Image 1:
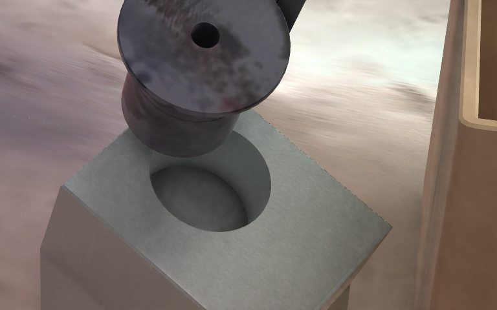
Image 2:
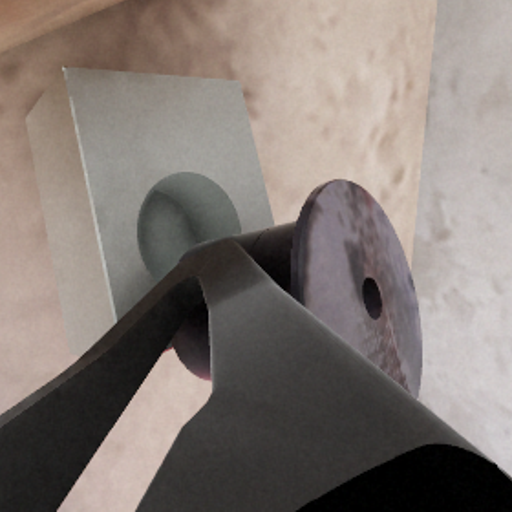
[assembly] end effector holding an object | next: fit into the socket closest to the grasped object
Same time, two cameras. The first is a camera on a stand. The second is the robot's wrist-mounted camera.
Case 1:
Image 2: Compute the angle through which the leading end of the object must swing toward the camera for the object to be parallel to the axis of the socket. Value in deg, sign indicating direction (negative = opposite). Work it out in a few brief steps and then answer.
Leading end at [214, 307]
30 mm back along its center line: [311, 301]
If it were straight, that would be at [302, 310]
The difference has a component of 11.3 px away from the camera
At about 3.08 px/mm, that's 11.3 / 3.08 = 3.7 mm
Its rear end leans asin(3.7 / 30) = 7° that way, so its leading end points toward the camera
Answer: -7
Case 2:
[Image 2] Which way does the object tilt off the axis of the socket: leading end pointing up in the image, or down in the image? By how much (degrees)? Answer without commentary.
down, 3°
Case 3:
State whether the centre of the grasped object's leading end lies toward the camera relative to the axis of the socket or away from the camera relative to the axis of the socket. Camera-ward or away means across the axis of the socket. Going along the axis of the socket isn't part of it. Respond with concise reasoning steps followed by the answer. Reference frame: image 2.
Image 2: leading end at [214, 307], socket at [194, 233]
Image 1: leading end at [179, 106], socket at [210, 176]
Let g be the gap along the axis, d the offset away from image 2's camera, and s the offset downward in image 2
s ≈ 21.0 mm
In image 2 it looks 1.3 mm out along the axis: 0.58 g + 0.8 d - 0.12 s = 1.3
In image 1 it looks 14.5 mm out along the axis: 0.55 g - 0.74 d + 0.38 s = 14.5
Solving: g = 9.3 mm, d = -1.9 mm
Answer: toward
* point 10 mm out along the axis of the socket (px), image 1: [219, 159]
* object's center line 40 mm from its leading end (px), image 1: [203, 41]
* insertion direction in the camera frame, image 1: [-0.27, 0.51, 0.82]
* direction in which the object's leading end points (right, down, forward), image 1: [-0.21, 0.41, 0.89]
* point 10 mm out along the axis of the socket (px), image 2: [214, 228]
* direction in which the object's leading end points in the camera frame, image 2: [-0.71, 0.25, 0.66]
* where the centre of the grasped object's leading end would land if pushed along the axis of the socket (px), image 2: [194, 306]
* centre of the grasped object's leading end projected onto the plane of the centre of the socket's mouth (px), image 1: [172, 122]
